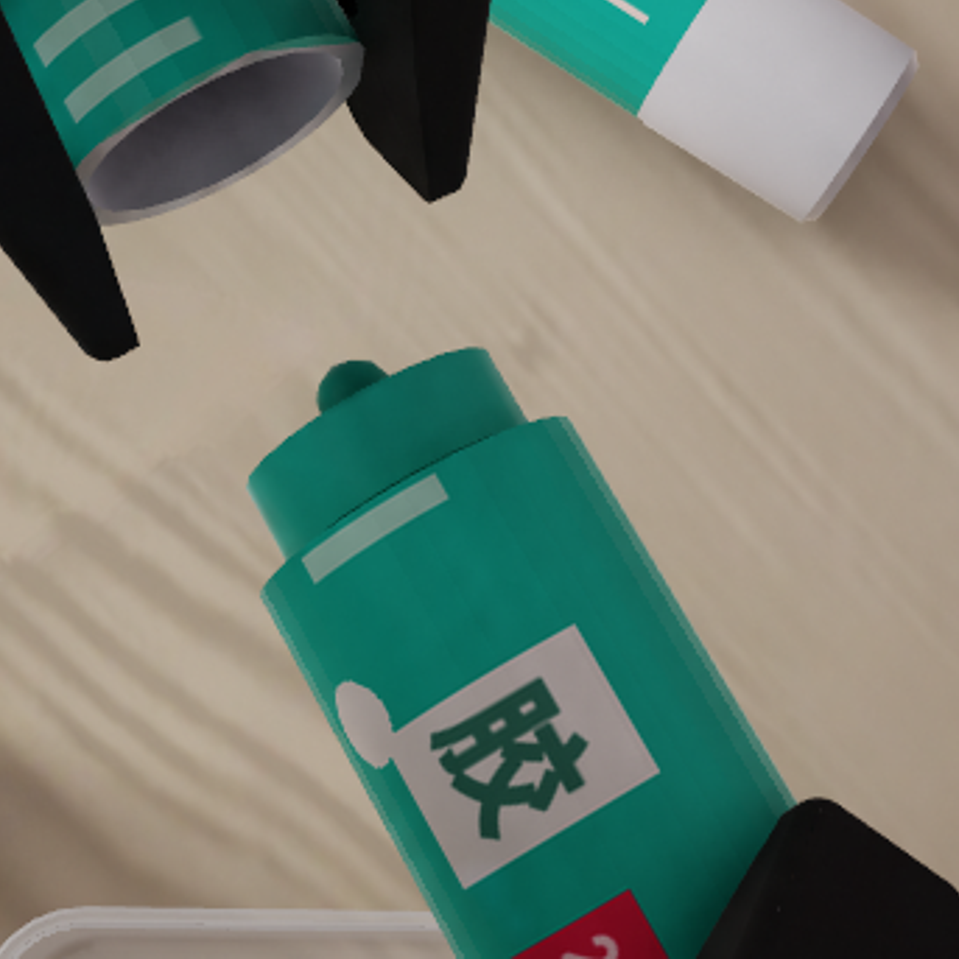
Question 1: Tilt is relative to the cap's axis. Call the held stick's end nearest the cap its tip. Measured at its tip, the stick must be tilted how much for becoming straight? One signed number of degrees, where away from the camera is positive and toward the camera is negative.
-2°
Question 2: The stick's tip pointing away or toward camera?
away
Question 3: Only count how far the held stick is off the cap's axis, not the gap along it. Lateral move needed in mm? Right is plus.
0.6 mm
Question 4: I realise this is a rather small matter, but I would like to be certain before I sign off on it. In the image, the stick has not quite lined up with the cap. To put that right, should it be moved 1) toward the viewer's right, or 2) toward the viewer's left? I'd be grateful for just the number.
1
